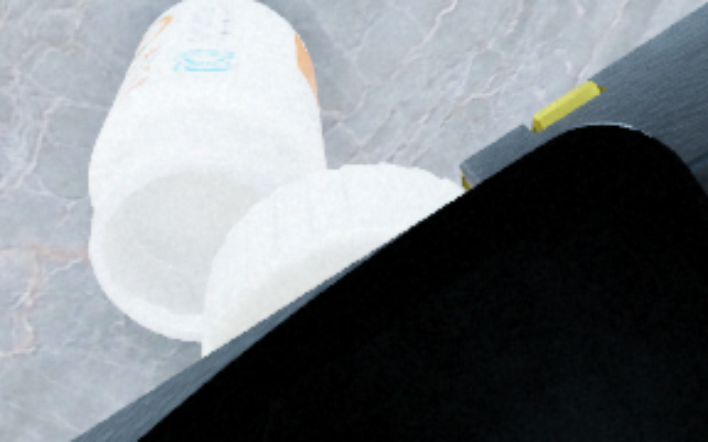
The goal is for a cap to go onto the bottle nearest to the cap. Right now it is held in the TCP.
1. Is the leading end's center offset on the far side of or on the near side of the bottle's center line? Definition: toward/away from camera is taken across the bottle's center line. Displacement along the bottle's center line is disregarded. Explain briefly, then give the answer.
Leading end at (362, 302), bottle at (202, 259)
Gap along the axis ≈ 23.5 mm
Pushed straight on, it lands at (347, 215)
Its miss has a component of 42.2 px to the near side
Scale that way ≈ 5.27 px/mm
Offset = 42.2 / 5.27 = 8.0 mm
Answer: Near side
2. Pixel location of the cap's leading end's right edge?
(513, 298)
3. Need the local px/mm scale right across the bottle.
6.2
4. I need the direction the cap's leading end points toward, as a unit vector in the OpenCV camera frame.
[-0.10, -0.58, 0.81]
